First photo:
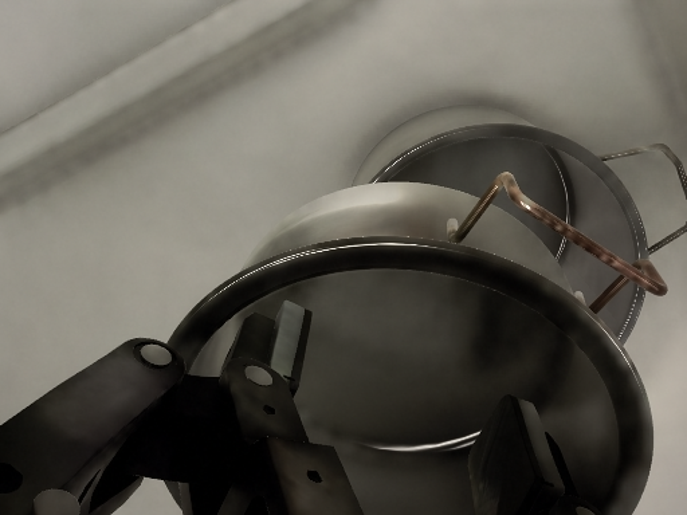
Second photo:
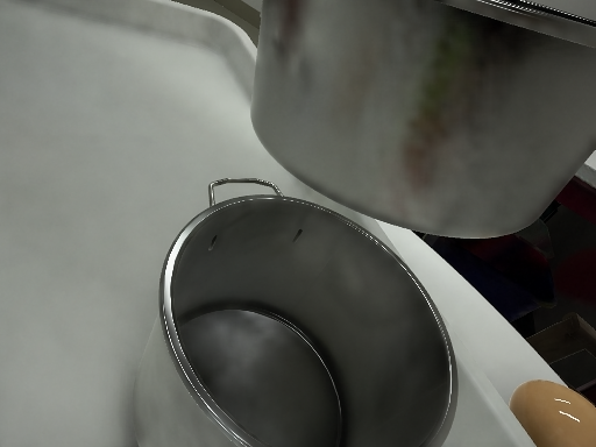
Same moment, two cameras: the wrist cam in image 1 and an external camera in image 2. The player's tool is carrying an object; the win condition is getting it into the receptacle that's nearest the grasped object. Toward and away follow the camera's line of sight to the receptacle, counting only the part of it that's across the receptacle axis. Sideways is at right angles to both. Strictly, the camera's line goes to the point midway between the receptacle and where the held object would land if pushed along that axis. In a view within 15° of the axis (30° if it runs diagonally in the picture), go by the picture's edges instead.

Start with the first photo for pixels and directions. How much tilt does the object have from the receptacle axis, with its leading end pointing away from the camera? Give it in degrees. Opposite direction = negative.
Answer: -9
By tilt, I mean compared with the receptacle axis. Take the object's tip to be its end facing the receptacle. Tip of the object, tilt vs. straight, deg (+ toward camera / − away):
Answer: 9°
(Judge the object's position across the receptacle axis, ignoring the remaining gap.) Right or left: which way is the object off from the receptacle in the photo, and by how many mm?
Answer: Left, 27 mm
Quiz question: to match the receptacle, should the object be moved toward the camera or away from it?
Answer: Away from it
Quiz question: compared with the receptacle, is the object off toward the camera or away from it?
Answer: Toward it
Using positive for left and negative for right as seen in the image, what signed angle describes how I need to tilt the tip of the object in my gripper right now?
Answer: 9°
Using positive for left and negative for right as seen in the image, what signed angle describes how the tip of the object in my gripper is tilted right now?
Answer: -9°
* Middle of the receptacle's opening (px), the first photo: (489, 283)
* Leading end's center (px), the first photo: (401, 330)
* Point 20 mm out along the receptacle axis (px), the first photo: (501, 308)
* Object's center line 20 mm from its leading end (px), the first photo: (397, 380)
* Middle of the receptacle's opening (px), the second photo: (324, 304)
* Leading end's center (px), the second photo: (390, 152)
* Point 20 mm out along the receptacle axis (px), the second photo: (357, 264)
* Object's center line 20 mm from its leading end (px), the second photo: (417, 87)
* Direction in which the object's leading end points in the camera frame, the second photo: [-0.23, 0.78, 0.57]
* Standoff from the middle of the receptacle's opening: 40 mm
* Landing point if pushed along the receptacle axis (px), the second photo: (327, 240)
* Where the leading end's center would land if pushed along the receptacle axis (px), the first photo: (393, 275)
